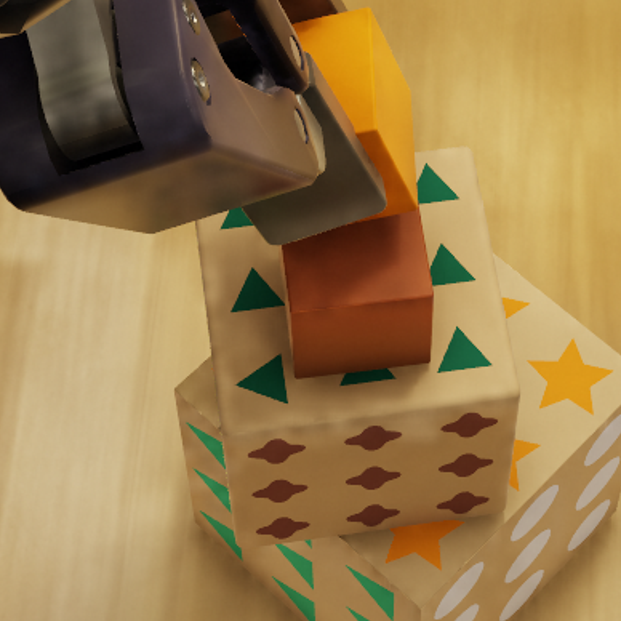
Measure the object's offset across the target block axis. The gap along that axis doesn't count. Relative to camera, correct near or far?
Near
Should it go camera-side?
Yes.
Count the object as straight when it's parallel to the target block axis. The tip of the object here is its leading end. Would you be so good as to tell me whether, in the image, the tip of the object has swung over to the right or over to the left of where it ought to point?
It has swung 17° over to the right.
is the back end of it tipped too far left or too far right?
left
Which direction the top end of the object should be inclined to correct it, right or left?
It should be inclined to the right.
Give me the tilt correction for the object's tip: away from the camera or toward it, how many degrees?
Away from the camera, 2°
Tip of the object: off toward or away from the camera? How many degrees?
Toward, 2°
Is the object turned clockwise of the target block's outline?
Yes.
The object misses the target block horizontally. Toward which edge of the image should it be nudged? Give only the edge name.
right
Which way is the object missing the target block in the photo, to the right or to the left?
It's missing it to the left.
